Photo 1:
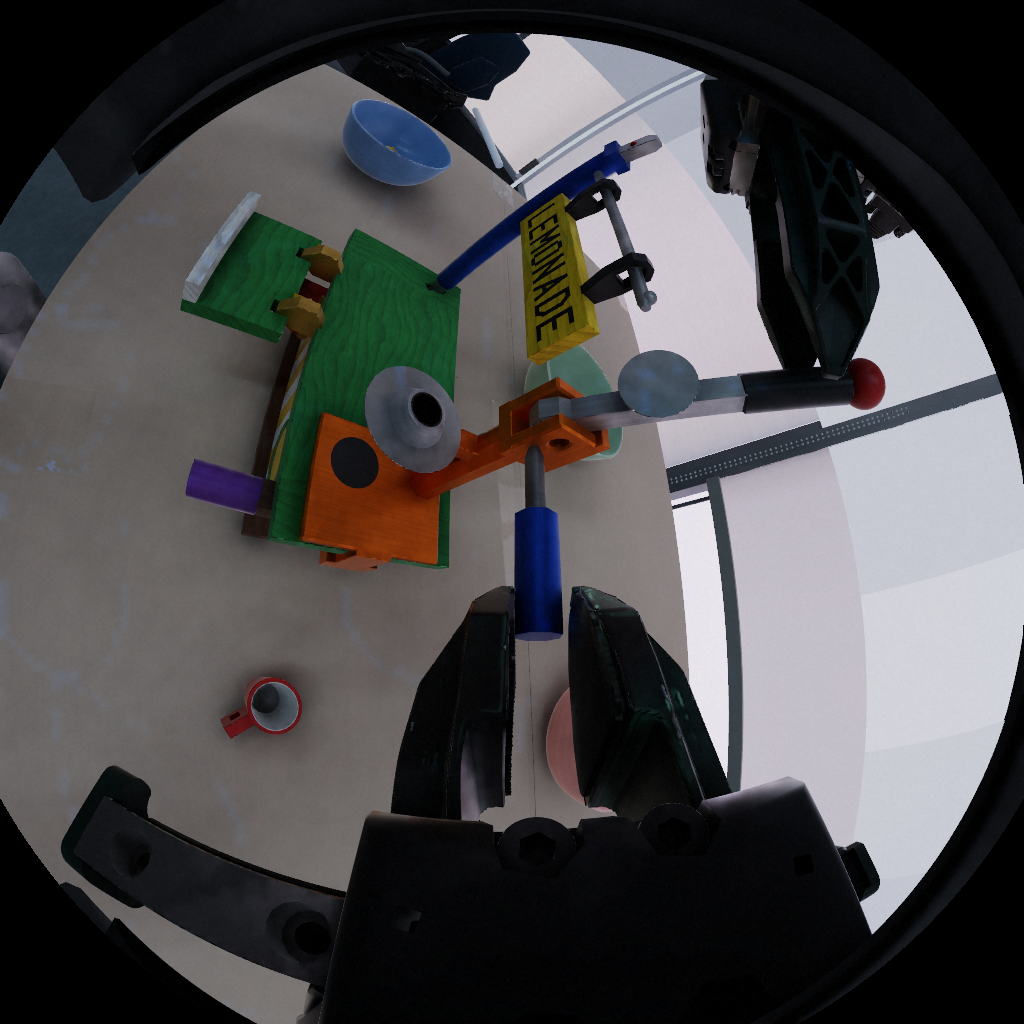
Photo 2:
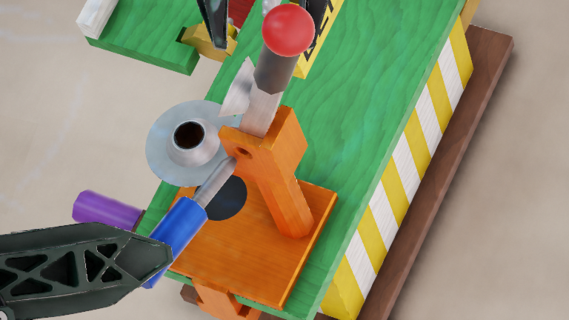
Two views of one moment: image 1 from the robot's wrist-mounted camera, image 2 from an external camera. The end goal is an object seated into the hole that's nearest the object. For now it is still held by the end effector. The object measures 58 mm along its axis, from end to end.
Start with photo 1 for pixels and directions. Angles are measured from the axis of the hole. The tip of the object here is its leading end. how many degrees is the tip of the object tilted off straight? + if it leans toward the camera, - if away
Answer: -12°

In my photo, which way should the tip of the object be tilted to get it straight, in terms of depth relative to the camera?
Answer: Toward the camera

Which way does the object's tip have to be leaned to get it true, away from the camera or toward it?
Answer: Toward

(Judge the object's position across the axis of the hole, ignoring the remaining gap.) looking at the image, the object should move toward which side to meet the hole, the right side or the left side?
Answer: the right side

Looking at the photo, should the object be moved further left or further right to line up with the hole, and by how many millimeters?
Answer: Further right, 8.0 mm

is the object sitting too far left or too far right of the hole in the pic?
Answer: too far left
